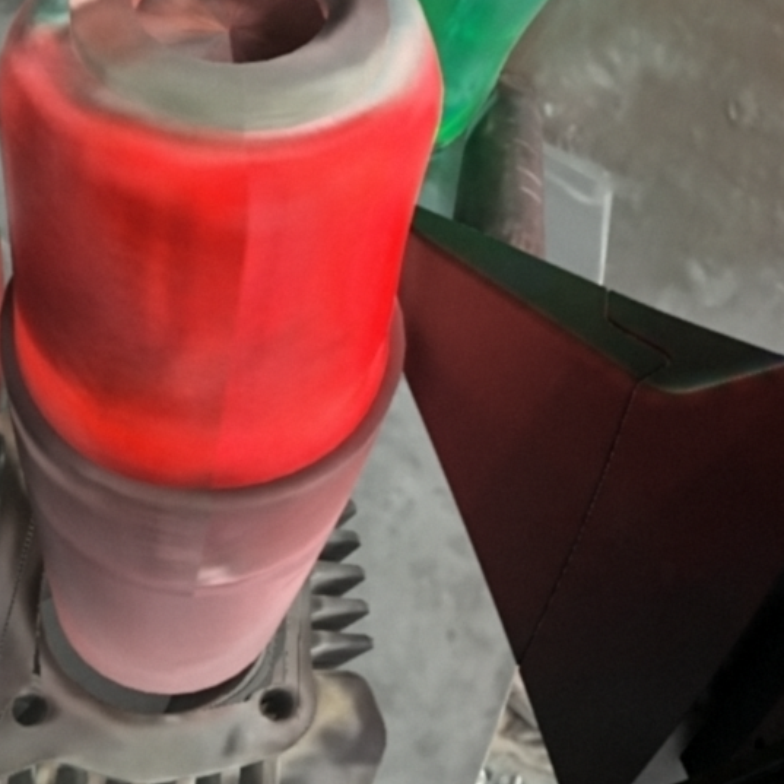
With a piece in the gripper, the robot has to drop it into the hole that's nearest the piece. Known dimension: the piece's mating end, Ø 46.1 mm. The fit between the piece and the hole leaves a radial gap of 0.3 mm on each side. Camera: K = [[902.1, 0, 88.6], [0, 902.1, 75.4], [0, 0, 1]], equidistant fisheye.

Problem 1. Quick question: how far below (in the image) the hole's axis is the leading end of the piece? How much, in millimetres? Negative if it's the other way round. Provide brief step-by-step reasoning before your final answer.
Leading end at (169, 586), hole at (157, 605)
Gap along the axis ≈ 8.1 mm
Pushed straight in, it lands at (159, 596)
Its miss has a component of 9.3 px toward the top of the picture
Scale that way ≈ 4.41 px/mm
Offset = 9.3 / 4.41 = 2.1 mm
Answer: -2.1
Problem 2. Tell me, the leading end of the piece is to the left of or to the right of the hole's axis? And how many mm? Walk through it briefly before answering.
Leading end at (169, 586), hole at (157, 605)
Gap along the axis ≈ 8.1 mm
Pushed straight in, it lands at (159, 596)
Its miss has a component of 2.5 px to the right
Scale that way ≈ 4.68 px/mm
Offset = 2.5 / 4.68 = 0.5 mm
Answer: 0.5 mm right
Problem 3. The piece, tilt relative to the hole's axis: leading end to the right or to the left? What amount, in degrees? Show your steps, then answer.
Leading end at (169, 586)
50 mm back along its center line: (183, 486)
If it were straight, that would be at (254, 495)
The difference has a component of 67.8 px to the left
At about 6.15 px/mm, that's 67.8 / 6.15 = 11.0 mm
Its tail end leans asin(11.0 / 50) = 13° that way, so its leading end points to the right
Answer: 13 degrees right
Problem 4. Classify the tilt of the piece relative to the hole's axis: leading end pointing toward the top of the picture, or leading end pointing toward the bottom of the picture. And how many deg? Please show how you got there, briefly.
Leading end at (169, 586)
50 mm back along its center line: (183, 486)
If it were straight, that would be at (254, 495)
The difference has a component of 10.0 px toward the top of the picture
At about 5.8 px/mm, that's 10.0 / 5.8 = 1.7 mm
Its tail end leans asin(1.7 / 50) = 2° that way, so its leading end points toward the bottom of the picture
Answer: 2 degrees down
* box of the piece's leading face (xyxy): [54, 486, 284, 693]
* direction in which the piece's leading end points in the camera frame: [0.03, 0.77, 0.63]
